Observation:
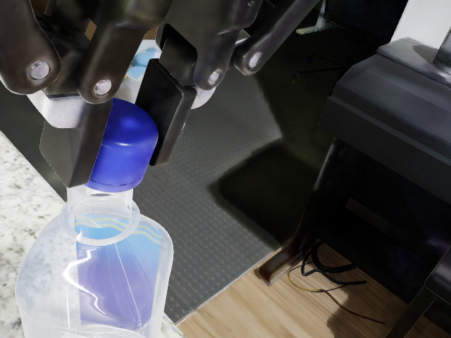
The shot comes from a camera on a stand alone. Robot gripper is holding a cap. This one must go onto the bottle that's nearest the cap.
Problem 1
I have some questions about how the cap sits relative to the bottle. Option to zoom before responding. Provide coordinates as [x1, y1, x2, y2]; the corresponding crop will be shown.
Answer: [20, 60, 190, 230]
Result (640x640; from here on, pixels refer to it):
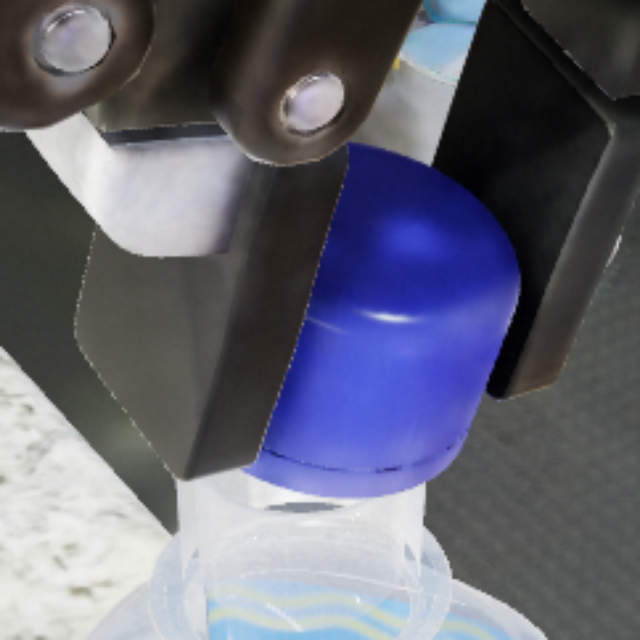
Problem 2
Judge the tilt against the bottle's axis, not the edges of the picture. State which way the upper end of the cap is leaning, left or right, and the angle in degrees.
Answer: Right, 12 degrees
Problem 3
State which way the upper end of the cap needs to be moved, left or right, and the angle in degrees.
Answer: Left, 12 degrees
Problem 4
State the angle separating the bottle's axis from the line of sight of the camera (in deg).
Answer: 49 degrees
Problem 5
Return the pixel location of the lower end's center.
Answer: [321, 390]
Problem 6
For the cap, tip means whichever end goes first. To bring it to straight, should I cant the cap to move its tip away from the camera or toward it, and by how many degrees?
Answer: Tip toward the camera, 4°
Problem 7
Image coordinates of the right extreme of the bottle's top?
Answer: [428, 441]
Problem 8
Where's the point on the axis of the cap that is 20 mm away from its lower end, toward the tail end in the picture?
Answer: [370, 240]
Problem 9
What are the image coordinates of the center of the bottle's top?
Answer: [303, 441]
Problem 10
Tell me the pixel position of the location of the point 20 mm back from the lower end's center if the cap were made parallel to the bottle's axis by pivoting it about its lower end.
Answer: [323, 225]
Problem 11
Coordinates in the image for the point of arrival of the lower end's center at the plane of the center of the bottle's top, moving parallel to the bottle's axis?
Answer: [321, 435]
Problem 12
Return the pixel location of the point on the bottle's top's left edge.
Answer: [173, 441]
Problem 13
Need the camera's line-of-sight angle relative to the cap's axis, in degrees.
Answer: 48 degrees
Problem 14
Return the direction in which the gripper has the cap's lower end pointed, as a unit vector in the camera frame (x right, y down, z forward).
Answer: [-0.40, 0.70, 0.59]
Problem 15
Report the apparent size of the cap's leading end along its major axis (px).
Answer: 310 px
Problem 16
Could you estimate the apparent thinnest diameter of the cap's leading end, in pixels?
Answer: 200 px
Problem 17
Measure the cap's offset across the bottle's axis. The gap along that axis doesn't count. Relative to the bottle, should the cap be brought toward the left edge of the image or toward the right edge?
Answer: It should be brought toward the left edge.
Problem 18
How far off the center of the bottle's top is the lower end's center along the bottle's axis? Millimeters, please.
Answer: 6.2 mm
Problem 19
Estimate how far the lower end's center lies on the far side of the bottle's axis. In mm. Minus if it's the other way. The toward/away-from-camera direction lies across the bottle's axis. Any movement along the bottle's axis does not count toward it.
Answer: 0.9
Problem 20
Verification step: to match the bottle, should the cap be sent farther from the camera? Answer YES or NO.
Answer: NO
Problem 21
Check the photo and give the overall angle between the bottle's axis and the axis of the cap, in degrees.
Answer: 13 degrees
